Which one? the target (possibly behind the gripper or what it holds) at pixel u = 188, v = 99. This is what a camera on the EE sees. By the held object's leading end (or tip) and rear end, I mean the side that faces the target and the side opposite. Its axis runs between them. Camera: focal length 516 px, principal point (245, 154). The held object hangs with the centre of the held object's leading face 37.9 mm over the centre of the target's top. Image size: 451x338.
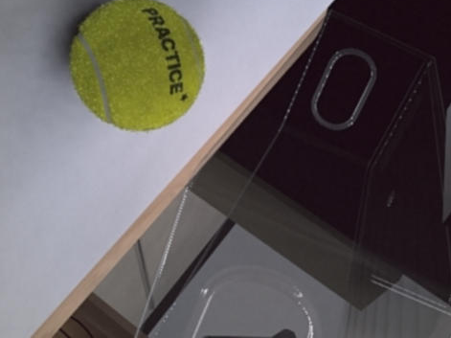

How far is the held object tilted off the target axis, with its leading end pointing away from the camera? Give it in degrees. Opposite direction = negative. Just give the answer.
-8

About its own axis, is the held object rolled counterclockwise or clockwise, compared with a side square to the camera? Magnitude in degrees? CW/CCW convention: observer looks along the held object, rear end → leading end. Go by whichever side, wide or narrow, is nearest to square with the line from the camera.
counterclockwise, 27°

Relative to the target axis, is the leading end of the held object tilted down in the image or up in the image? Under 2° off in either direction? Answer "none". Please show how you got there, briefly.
Leading end at (258, 139)
50 mm back along its center line: (351, 182)
If it were straight, that would be at (344, 196)
The difference has a component of 15.6 px up in the image
At about 2.09 px/mm, that's 15.6 / 2.09 = 7.5 mm
Its rear end leans asin(7.5 / 50) = 9° that way, so its leading end points down in the image
Final answer: down

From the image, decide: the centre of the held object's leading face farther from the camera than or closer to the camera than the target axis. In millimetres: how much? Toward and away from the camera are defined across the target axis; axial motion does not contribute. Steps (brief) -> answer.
Leading end at (258, 139), target at (188, 99)
Gap along the axis ≈ 37.9 mm
Pushed straight on, it lands at (197, 100)
Its miss has a component of 8.2 px farther from the camera
Scale that way ≈ 0.73 px/mm
Offset = 8.2 / 0.73 = 11.2 mm
Final answer: farther, 11.2 mm
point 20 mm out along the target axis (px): (221, 120)
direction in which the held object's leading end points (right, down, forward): [-0.90, -0.42, 0.10]
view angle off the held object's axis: 85°
